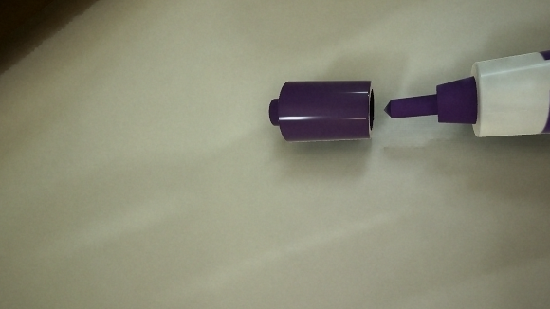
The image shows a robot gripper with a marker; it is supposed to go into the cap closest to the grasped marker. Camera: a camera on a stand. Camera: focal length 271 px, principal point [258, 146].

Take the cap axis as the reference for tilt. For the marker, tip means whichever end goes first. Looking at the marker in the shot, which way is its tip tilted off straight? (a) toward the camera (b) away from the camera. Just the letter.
b
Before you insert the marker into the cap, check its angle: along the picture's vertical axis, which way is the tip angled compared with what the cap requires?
Down
